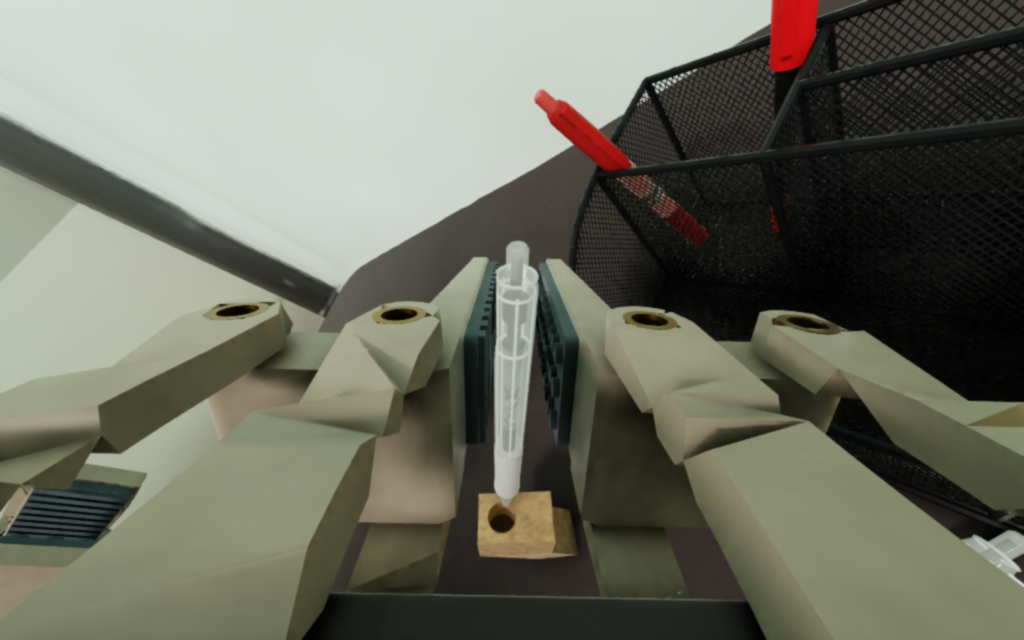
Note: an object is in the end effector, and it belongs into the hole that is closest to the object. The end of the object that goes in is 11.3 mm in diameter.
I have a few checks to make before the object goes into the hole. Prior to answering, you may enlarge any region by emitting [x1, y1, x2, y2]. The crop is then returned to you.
[470, 440, 570, 540]
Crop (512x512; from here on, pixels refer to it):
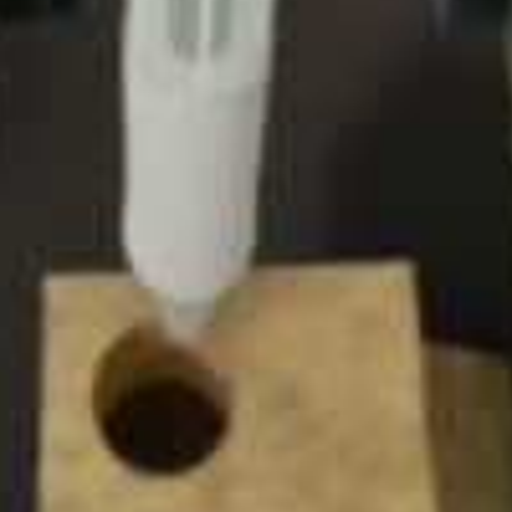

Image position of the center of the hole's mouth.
(163, 394)

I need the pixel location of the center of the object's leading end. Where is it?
(185, 318)

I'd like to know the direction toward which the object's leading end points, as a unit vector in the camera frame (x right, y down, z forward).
[-0.03, 0.75, 0.67]

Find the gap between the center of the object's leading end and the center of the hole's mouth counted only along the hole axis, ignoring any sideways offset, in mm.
1.0 mm

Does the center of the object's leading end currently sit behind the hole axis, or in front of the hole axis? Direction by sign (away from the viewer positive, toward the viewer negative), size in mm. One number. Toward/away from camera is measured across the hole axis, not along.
6.5

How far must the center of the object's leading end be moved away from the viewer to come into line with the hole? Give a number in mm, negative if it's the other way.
-6.5

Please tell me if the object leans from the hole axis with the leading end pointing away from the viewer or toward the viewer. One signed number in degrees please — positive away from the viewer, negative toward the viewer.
-3

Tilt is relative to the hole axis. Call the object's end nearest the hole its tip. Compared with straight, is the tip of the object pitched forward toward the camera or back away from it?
The tip is pitched forward toward the camera.

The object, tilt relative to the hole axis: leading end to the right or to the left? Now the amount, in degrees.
left, 1°
